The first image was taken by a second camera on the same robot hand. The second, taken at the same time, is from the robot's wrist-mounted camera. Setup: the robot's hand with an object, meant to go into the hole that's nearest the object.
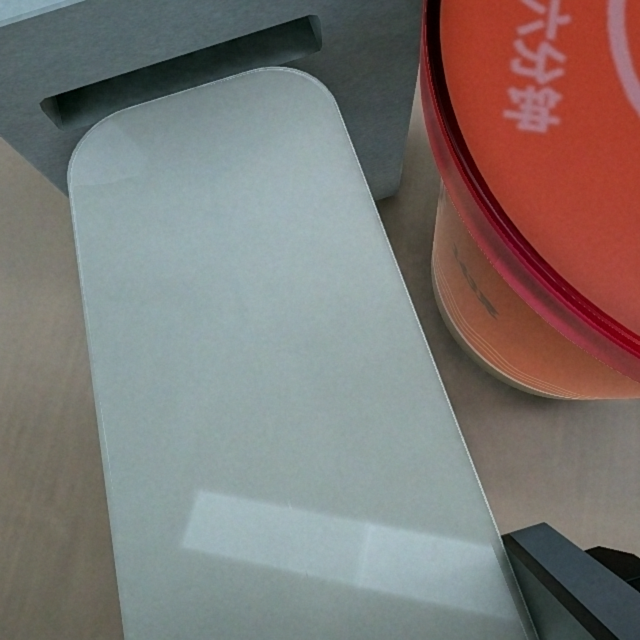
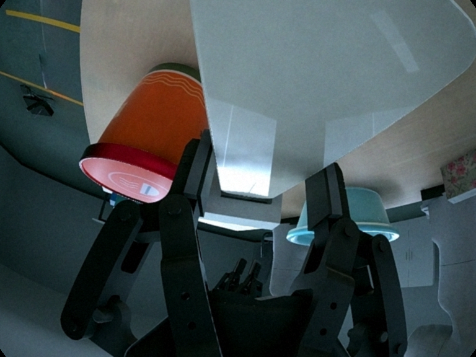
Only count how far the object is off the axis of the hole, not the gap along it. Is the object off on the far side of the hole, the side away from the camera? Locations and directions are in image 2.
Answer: Yes

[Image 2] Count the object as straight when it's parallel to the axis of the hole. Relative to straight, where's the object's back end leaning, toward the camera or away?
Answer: It's leaning toward the camera.

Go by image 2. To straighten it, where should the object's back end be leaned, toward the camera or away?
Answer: It should be leaned away from the camera.
